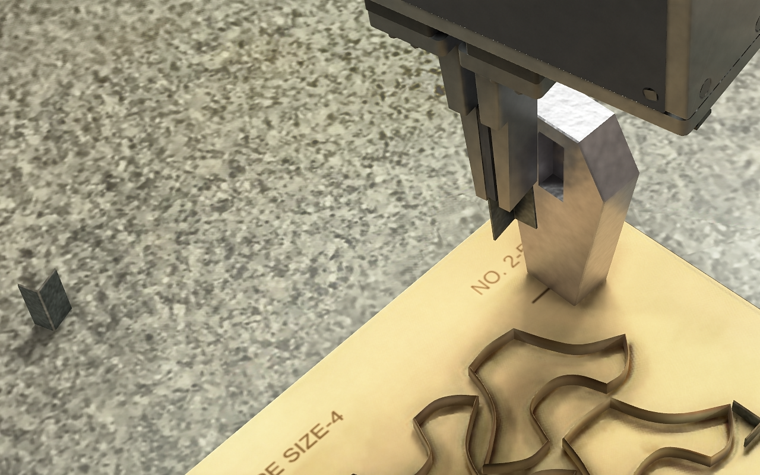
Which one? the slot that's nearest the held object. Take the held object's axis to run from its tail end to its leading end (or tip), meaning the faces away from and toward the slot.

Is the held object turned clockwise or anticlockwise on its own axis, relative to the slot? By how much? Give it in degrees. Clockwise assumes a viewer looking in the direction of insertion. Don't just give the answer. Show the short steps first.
Across its leading end, its midline runs from [511, 192] to [535, 203]
Matched to the slot, that would run from [511, 191] to [535, 204]
So it's rolled about 2° anticlockwise
Answer: 2° anticlockwise
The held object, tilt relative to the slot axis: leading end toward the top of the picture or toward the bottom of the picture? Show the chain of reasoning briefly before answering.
Leading end at [523, 197]
10 mm back along its center line: [505, 218]
If it were straight, that would be at [501, 215]
The difference has a component of 4.3 px toward the bottom of the picture
At about 3.11 px/mm, that's 4.3 / 3.11 = 1.4 mm
Its tail end leans asin(1.4 / 10) = 8° that way, so its leading end points toward the top of the picture
Answer: up
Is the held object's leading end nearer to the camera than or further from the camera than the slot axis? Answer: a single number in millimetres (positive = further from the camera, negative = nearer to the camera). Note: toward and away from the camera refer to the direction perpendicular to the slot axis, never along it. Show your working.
Leading end at [523, 197], slot at [550, 167]
Gap along the axis ≈ 11.5 mm
Pushed straight in, it lands at [547, 178]
Its miss has a component of 9.9 px further from the camera
Scale that way ≈ 1.52 px/mm
Offset = 9.9 / 1.52 = 6.5 mm
Answer: 6.5
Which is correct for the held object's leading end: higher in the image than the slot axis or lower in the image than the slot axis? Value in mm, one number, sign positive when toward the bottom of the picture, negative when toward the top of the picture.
2.1
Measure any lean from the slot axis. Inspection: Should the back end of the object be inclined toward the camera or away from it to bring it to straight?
The back end should be inclined 2° away from the camera.
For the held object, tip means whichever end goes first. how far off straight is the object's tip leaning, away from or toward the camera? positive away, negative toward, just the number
+2°
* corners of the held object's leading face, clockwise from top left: [508, 167], [532, 178], [537, 227], [514, 216]
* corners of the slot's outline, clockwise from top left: [538, 130], [563, 147], [563, 202], [538, 185]
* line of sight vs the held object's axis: 61°
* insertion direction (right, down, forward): [0.72, -0.57, 0.39]
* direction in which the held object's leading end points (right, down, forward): [0.62, -0.66, 0.42]
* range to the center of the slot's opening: 49.4 cm
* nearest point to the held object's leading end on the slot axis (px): [526, 186]
